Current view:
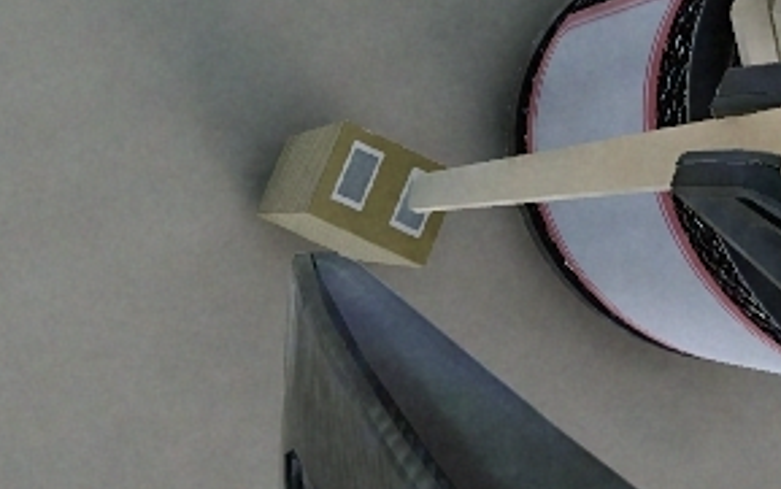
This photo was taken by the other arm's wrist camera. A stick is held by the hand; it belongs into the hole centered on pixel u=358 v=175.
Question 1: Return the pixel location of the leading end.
(414, 194)

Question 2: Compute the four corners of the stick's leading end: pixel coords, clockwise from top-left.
(413, 178), (422, 180), (415, 209), (406, 207)

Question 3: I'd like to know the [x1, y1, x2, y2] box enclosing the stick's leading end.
[406, 178, 422, 209]

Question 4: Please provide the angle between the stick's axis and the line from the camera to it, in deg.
14

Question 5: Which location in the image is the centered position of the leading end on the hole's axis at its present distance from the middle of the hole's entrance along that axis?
(382, 172)

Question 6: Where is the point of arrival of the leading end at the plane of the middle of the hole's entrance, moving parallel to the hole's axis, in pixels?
(388, 195)

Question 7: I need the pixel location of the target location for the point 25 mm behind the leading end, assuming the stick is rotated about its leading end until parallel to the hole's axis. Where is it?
(460, 191)

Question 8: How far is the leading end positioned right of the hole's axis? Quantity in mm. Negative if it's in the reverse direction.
5.0

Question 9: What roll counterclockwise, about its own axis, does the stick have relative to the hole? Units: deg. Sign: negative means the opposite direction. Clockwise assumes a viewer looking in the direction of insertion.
8

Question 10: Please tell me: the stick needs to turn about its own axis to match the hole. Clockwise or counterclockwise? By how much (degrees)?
8° clockwise

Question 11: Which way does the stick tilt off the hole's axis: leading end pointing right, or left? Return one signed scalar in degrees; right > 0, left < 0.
1

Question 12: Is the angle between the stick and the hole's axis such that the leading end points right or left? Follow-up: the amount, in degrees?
1° right

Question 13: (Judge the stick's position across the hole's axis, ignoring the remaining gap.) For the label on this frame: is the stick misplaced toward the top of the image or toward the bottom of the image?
Bottom

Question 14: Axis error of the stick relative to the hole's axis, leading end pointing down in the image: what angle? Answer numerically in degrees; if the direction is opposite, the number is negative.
1

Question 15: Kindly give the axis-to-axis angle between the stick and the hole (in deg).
1
